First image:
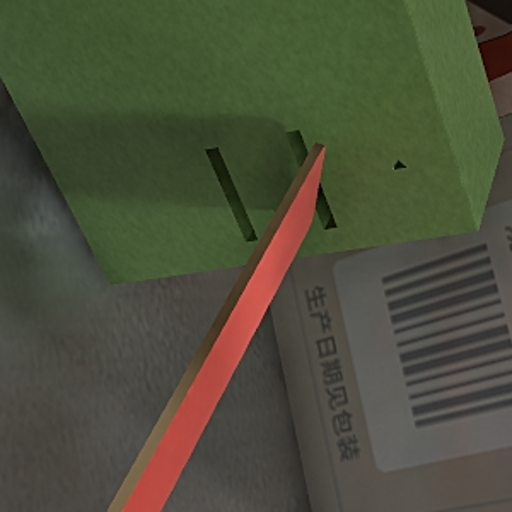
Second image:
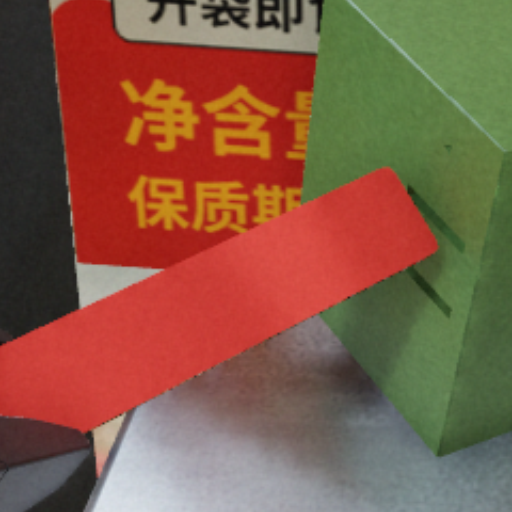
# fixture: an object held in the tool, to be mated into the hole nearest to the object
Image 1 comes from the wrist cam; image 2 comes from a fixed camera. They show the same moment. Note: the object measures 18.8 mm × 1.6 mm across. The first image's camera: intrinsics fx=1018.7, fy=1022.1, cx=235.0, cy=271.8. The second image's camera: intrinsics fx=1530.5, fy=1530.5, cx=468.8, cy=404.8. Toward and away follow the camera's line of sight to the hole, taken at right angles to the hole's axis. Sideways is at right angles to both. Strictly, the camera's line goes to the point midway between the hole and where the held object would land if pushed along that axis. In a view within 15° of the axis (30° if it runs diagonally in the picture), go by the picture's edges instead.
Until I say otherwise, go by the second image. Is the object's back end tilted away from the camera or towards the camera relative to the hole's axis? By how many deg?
0 degrees

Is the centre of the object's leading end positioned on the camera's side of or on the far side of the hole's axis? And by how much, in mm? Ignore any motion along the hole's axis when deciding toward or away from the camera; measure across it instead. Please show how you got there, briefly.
The second image: leading end at (414, 208), hole at (435, 219)
The first image: leading end at (314, 182), hole at (312, 181)
Let g be the gap along the axis, d the offset away from the second image's camera, and s the offset downward in the second image
s ≈ -3.0 mm
In the second image it looks 3.3 mm out along the axis: 0.86 g + 0.52 d = 3.3
In the first image it looks 0.5 mm across the axis (right is positive): -1.0 d - 0.04 s = 0.5
Solving: g = 4.1 mm, d = -0.4 mm
=> camera's side, 0.4 mm

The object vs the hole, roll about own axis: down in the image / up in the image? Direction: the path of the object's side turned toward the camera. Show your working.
Across its leading end, its midline runs from (388, 166) to (439, 249)
Matched to the hole, that would run from (383, 182) to (445, 234)
So it's rolled about 31° down in the image
=> down
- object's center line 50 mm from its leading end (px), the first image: (192, 407)
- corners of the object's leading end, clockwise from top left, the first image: (317, 139), (326, 142), (312, 221), (303, 218)
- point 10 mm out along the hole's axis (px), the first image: (295, 211)
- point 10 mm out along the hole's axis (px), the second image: (391, 231)
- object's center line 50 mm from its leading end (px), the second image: (190, 318)
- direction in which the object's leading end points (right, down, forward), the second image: [0.76, -0.44, 0.48]
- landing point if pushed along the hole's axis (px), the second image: (432, 203)
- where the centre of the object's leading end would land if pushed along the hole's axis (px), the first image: (321, 170)
